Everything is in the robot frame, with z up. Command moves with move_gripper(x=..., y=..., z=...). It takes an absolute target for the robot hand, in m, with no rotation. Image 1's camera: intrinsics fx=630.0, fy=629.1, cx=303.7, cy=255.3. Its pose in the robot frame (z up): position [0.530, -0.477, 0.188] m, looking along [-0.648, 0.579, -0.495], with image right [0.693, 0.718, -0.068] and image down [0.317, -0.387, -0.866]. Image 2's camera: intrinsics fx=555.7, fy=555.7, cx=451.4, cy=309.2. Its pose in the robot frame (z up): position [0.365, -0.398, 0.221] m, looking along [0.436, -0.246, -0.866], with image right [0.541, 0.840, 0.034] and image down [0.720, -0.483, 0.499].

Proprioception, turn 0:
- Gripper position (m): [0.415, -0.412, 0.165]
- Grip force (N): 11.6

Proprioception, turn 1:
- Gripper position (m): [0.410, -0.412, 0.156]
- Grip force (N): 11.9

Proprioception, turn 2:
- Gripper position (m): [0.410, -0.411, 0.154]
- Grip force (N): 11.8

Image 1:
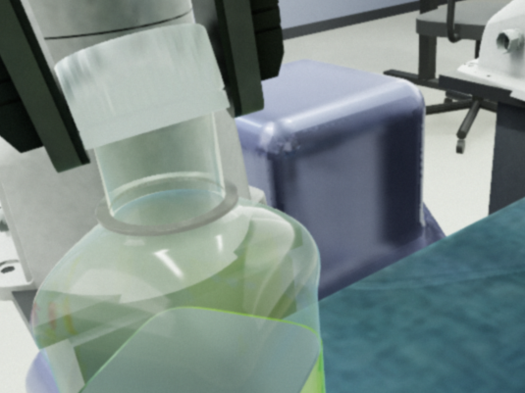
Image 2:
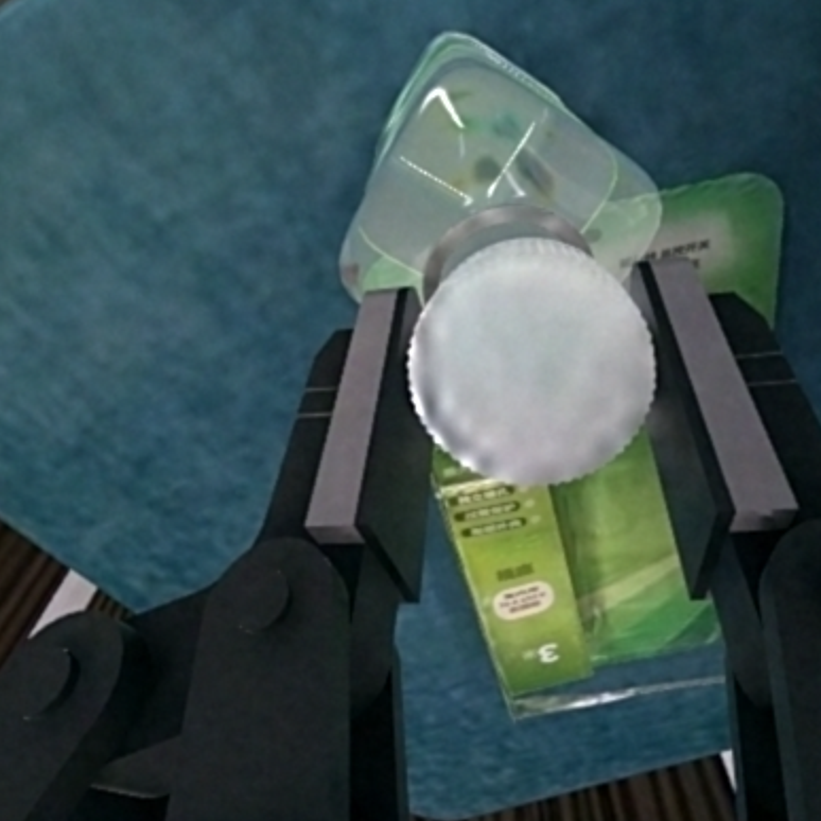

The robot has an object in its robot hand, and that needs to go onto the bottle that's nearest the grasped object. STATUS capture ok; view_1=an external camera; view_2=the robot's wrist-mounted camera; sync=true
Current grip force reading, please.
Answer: 11.8 N

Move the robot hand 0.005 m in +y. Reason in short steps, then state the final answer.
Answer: Now at [0.410, -0.411, 0.154]
Move by [0.000, 0.005, 0.000]
x: 0.410 + 0.000 = 0.410
y: -0.411 + 0.005 = -0.406
z: 0.154 + 0.000 = 0.154
Answer: move_gripper(x=0.410, y=-0.406, z=0.154)

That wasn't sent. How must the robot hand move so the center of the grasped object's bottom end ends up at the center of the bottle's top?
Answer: move_gripper(x=0.409, y=-0.412, z=0.138)

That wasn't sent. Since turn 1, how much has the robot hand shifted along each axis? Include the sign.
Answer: [0.000, 0.001, -0.002]
